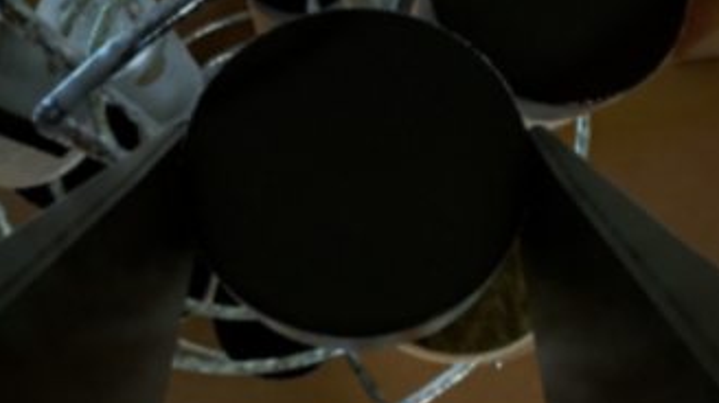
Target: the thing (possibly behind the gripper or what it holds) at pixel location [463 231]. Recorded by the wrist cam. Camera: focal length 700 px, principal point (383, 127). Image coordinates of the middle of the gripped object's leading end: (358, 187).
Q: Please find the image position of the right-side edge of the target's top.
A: (578, 231)
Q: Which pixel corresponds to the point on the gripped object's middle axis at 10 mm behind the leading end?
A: (356, 161)
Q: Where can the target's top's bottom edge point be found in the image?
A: (465, 354)
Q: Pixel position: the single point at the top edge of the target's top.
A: (460, 115)
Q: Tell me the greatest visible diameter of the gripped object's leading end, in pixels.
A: 317
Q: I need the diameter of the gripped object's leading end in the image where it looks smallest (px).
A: 299
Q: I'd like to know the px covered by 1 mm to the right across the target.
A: 6.0
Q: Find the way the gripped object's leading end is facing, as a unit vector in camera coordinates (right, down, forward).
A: [0.00, 0.41, 0.91]
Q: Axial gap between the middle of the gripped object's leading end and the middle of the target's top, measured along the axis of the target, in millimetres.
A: Can't tell exactly from nearly end-on: about 11 to 24 mm. A side view would help.
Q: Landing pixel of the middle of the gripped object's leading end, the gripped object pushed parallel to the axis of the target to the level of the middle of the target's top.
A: (353, 197)
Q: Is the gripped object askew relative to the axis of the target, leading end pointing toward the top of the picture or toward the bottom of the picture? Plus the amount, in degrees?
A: 13° down
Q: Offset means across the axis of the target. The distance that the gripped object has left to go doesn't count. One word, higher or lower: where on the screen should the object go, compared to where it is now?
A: lower
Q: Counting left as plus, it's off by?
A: 18.2 mm
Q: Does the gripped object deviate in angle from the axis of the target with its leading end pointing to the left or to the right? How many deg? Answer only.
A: 4° right
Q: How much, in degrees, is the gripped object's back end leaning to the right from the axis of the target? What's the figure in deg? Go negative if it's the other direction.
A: -4
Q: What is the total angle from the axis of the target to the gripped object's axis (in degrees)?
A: 14
